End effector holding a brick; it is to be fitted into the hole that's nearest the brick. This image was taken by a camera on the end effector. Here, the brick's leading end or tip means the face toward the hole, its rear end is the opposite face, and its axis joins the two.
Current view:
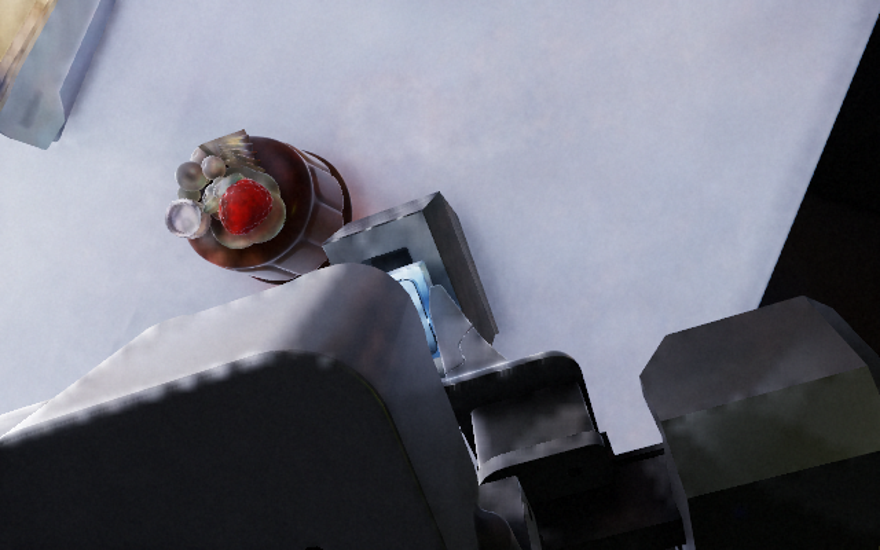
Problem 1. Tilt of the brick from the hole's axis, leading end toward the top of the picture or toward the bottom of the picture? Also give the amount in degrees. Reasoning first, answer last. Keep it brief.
Leading end at (417, 309)
10 mm back along its center line: (413, 317)
If it were straight, that would be at (410, 322)
The difference has a component of 5.1 px toward the top of the picture
At about 2.74 px/mm, that's 5.1 / 2.74 = 1.9 mm
Its rear end leans asin(1.9 / 10) = 11° that way, so its leading end points toward the bottom of the picture
So: 11 degrees down

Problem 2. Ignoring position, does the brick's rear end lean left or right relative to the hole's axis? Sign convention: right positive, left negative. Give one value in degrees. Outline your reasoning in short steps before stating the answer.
Leading end at (417, 309)
10 mm back along its center line: (413, 317)
If it were straight, that would be at (410, 322)
The difference has a component of 2.6 px right
At about 2.95 px/mm, that's 2.6 / 2.95 = 0.9 mm
Its rear end leans asin(0.9 / 10) = 5° that way, so its leading end points left
So: 5

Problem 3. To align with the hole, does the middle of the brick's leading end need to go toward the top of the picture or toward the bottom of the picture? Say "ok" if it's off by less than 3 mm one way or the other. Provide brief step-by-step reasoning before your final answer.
Leading end at (417, 309), hole at (401, 297)
Gap along the axis ≈ 4.9 mm
Pushed straight in, it lands at (421, 304)
Its miss has a component of 5.4 px toward the bottom of the picture
Scale that way ≈ 2.58 px/mm
Offset = 5.4 / 2.58 = 2.1 mm
So: ok

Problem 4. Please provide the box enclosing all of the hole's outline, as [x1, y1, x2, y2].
[360, 246, 442, 344]

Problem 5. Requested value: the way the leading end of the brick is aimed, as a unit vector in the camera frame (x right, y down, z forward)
[0.11, -0.18, 0.98]
